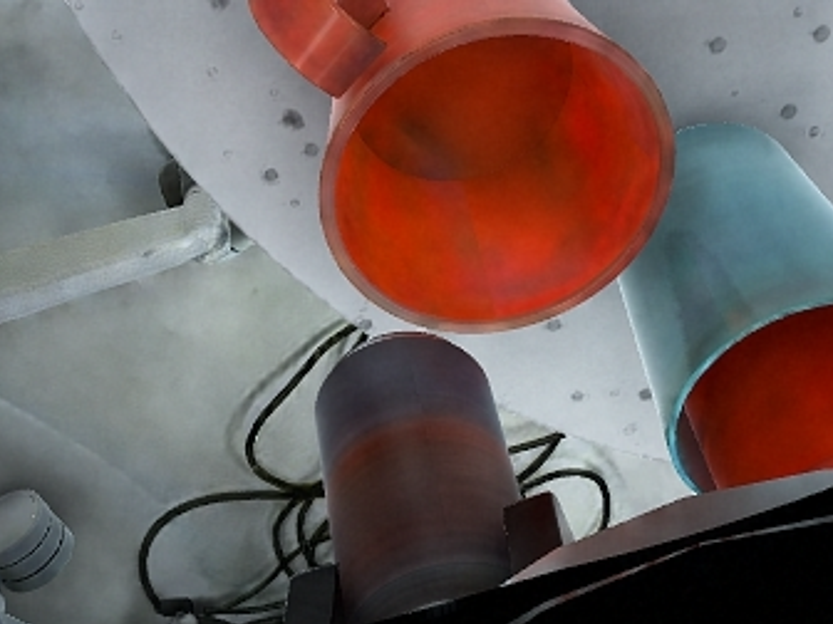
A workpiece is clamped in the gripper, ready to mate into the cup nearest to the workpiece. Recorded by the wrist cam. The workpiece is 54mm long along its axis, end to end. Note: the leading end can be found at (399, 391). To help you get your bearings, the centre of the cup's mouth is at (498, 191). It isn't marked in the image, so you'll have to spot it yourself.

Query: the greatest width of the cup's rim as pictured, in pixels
335
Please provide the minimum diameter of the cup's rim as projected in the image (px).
276
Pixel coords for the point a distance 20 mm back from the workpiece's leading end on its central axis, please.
(417, 479)
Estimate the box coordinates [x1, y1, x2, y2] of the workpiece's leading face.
[320, 328, 478, 451]
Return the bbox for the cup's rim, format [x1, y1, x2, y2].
[335, 36, 661, 324]
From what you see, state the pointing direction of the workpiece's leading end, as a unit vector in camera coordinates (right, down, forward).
[-0.09, -0.68, 0.73]
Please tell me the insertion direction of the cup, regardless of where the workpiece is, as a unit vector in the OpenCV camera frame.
[-0.10, -0.67, 0.73]
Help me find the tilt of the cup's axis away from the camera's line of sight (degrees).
34
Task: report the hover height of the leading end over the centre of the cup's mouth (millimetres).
28.5
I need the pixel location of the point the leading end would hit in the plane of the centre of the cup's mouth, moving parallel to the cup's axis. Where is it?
(376, 285)
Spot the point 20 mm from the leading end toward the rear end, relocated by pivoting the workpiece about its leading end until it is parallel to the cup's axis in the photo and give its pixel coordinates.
(418, 478)
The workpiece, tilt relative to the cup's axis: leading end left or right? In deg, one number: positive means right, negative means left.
0
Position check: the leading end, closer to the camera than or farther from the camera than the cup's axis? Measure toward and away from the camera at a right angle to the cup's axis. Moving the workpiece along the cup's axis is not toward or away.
farther
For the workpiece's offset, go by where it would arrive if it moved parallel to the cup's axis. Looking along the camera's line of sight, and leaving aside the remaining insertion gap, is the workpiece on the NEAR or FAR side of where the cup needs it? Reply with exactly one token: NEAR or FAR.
FAR
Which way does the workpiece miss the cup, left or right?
left
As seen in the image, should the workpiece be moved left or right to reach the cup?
Right
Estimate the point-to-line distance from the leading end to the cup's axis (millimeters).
26.1
